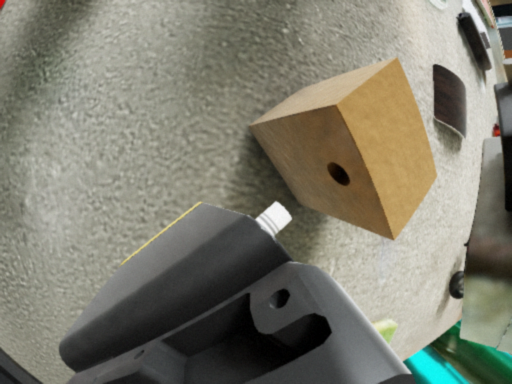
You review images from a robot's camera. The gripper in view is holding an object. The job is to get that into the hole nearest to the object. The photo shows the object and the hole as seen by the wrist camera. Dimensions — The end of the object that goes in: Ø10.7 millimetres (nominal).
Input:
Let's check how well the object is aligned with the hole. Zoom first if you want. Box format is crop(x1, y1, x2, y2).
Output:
crop(260, 150, 370, 260)
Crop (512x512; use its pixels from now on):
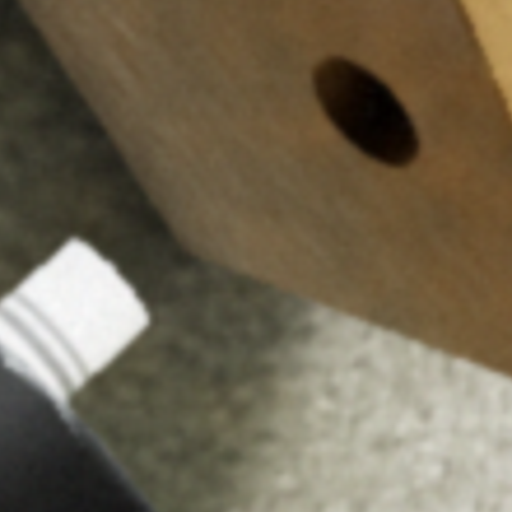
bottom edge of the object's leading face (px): (146, 326)
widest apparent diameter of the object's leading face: 113 px
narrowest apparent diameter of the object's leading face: 26 px
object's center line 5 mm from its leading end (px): (69, 318)
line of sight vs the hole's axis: 61°
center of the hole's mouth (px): (364, 112)
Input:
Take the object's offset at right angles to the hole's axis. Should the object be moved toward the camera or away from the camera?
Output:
toward the camera
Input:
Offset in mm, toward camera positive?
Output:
-5 mm
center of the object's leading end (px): (108, 284)
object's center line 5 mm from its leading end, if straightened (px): (70, 318)
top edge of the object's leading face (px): (70, 242)
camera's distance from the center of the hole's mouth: 11.1 cm
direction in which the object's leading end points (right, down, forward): [0.75, -0.63, 0.19]
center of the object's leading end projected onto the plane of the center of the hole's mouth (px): (313, 94)
